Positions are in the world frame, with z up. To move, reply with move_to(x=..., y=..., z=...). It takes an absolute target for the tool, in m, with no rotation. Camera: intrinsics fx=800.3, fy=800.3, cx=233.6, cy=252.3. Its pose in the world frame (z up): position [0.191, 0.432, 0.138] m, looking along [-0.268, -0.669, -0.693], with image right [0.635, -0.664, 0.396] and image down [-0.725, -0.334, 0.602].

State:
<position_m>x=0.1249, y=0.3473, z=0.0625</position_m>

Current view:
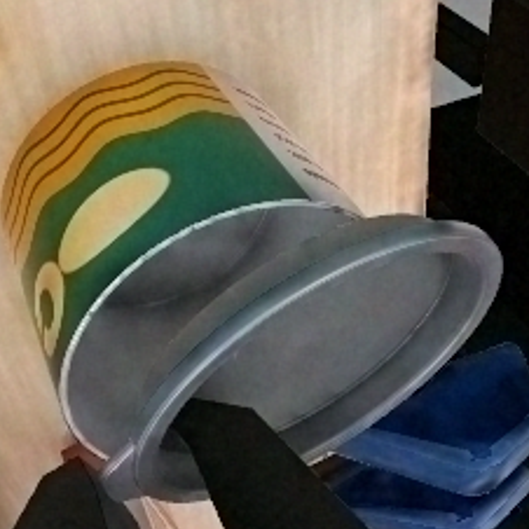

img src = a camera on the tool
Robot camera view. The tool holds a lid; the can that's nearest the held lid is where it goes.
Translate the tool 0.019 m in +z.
move_to(x=0.1249, y=0.3473, z=0.0815)
